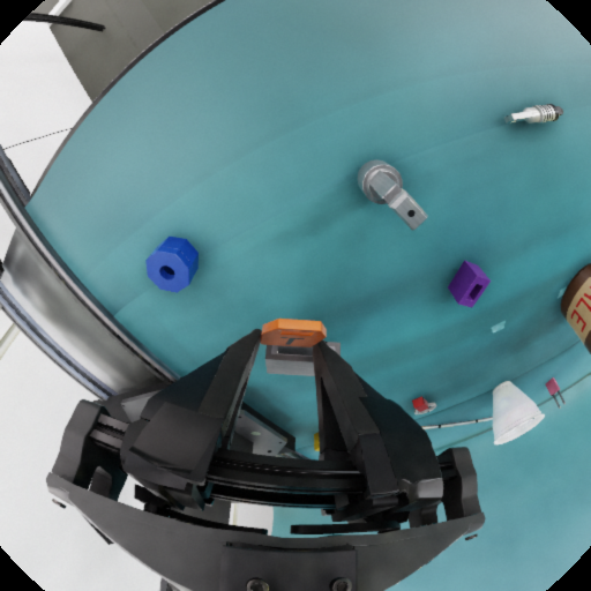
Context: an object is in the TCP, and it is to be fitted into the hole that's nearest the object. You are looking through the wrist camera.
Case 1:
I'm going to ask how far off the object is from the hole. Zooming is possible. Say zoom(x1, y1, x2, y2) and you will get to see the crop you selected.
zoom(180, 200, 360, 380)
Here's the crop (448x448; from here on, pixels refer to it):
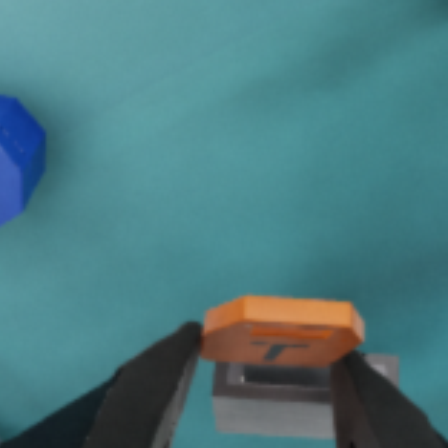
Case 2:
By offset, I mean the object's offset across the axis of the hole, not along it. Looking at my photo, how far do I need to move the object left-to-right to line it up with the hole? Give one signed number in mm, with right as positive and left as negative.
+11 mm
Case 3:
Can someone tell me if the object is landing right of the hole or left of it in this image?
It's landing left of it.
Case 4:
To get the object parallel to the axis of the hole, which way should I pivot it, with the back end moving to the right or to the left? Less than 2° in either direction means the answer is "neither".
left
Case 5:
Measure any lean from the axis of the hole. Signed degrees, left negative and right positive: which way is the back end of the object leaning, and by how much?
+6°
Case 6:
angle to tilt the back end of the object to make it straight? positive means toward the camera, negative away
-7°
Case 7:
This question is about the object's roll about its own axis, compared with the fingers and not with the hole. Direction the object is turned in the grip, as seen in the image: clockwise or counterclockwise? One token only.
counterclockwise
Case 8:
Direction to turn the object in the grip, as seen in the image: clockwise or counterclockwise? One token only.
clockwise
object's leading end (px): (264, 355)
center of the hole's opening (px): (307, 375)
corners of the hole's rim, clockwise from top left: (243, 359), (371, 367), (371, 389), (242, 382)
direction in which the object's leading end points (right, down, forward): [-0.15, 0.32, 0.93]
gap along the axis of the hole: 5 mm
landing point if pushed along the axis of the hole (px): (263, 360)
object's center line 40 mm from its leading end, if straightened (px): (273, 290)
